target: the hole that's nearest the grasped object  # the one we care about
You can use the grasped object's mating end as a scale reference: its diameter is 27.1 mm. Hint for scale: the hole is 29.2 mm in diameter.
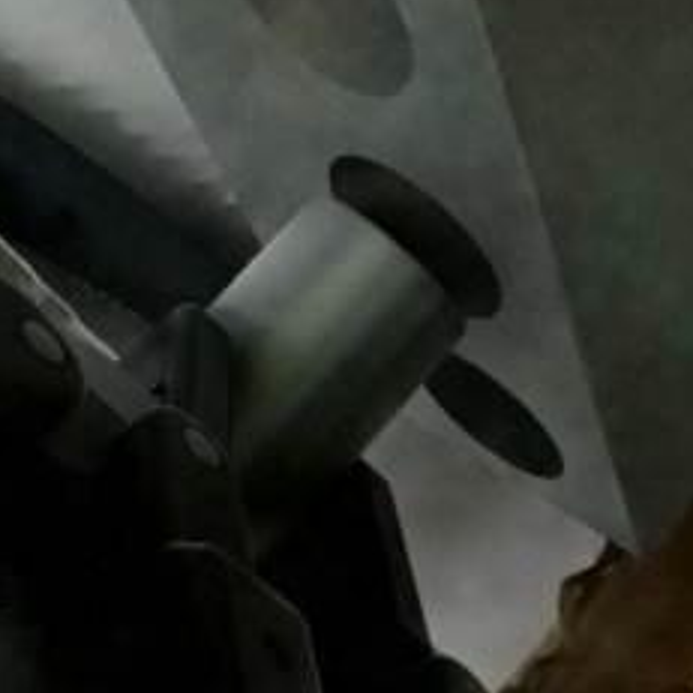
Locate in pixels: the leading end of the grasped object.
(391, 262)
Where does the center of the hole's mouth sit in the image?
(412, 239)
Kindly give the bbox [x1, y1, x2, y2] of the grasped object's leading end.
[316, 191, 469, 331]
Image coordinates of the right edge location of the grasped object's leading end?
(467, 331)
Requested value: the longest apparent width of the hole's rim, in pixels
224 px
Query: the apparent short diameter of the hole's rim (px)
82 px
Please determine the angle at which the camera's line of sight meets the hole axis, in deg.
69°
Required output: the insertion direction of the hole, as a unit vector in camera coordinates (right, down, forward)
[0.66, -0.69, 0.31]
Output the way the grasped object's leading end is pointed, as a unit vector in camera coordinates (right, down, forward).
[0.67, -0.73, 0.14]
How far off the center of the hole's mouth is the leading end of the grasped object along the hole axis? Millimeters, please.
3.8 mm
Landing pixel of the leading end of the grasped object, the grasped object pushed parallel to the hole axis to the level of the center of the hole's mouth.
(410, 242)
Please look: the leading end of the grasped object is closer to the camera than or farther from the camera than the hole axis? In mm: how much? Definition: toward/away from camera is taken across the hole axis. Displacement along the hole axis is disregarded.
Farther, 1.5 mm
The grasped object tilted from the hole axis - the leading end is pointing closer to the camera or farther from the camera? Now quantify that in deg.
Closer, 10°
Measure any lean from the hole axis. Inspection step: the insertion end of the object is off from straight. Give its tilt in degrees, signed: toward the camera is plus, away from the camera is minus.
10°
